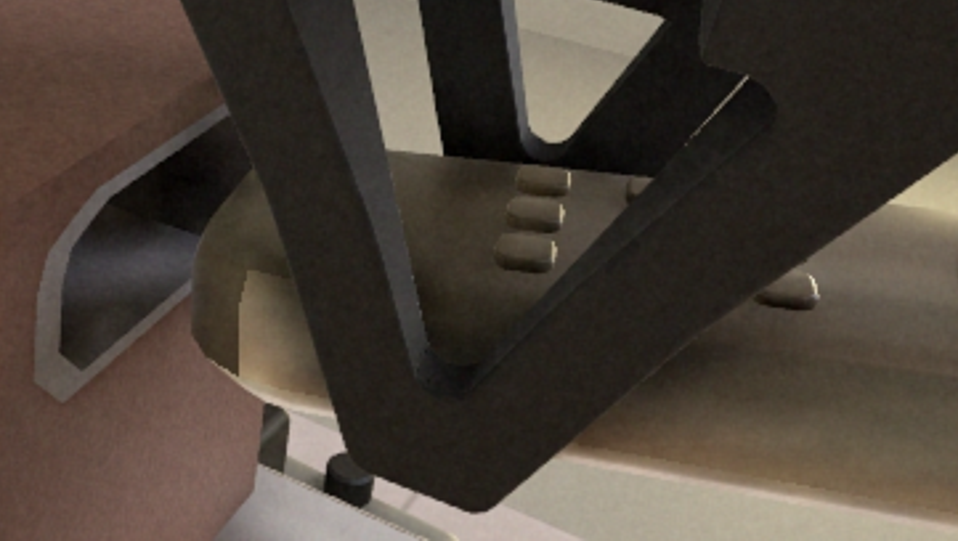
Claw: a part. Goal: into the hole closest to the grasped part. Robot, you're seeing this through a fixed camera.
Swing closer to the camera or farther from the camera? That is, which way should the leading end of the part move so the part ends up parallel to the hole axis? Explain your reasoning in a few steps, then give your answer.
If it were straight, the part would be seen about 68° from end-on
It's seen about 74° from end-on
Its back end leans 74 - 68 = 6° farther from the camera, so its leading end points closer to the camera
=> Farther
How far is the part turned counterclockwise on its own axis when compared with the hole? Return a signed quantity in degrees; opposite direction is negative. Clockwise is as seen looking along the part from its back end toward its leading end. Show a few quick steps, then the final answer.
Across its leading end, its midline runs from (217, 295) to (218, 192)
Matched to the hole, that would run from (218, 293) to (217, 193)
So it's rolled about 4° clockwise
=> -4
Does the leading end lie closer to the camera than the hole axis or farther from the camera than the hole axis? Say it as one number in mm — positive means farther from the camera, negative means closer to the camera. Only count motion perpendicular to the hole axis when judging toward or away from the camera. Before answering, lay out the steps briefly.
Leading end at (218, 244), hole at (167, 230)
Gap along the axis ≈ 6.7 mm
Pushed straight in, it lands at (169, 227)
Its miss has a component of 1.2 px farther from the camera
Scale that way ≈ 3.43 px/mm
Offset = 1.2 / 3.43 = 0.3 mm
=> +0.3
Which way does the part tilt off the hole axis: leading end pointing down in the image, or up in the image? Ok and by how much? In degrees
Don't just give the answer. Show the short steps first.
Leading end at (218, 244)
50 mm back along its center line: (665, 307)
If it were straight, that would be at (646, 395)
The difference has a component of 90.9 px up in the image
At about 9.59 px/mm, that's 90.9 / 9.59 = 9.5 mm
Its back end leans asin(9.5 / 50) = 11° that way, so its leading end points down in the image
=> Down, 11 degrees
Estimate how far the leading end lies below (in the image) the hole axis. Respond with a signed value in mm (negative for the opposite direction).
-0.5
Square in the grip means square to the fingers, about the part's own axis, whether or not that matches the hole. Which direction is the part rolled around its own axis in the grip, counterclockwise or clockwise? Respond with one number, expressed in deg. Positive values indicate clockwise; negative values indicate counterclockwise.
+7
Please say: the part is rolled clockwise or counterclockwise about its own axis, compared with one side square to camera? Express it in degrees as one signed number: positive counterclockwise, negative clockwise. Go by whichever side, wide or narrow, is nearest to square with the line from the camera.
+25
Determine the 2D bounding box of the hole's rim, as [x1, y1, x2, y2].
[59, 115, 254, 366]
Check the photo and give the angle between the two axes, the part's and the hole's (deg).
13 degrees
